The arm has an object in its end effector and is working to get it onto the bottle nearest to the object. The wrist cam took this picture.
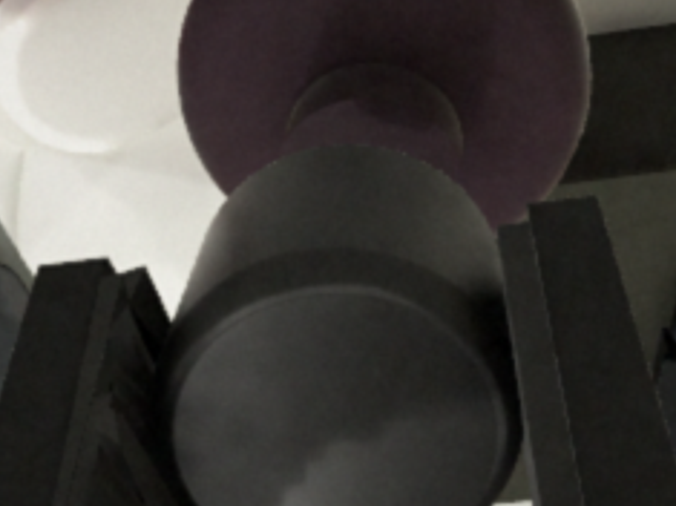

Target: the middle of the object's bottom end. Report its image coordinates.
(350, 282)
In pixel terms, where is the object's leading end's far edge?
(332, 411)
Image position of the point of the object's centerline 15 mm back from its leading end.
(342, 372)
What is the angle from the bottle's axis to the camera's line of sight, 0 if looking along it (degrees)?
33
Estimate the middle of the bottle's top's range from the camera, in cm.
13.5 cm
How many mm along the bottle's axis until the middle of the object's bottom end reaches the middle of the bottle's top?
25.1 mm
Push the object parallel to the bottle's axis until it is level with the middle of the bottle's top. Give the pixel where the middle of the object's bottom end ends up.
(367, 163)
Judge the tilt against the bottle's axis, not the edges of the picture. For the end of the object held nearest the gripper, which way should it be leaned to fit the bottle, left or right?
left
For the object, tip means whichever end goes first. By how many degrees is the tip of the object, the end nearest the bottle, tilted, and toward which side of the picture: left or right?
2° to the left
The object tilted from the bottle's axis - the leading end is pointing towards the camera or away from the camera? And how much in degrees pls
5° away
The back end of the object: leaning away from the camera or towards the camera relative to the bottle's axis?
Towards
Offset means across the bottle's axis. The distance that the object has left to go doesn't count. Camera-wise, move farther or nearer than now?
Farther
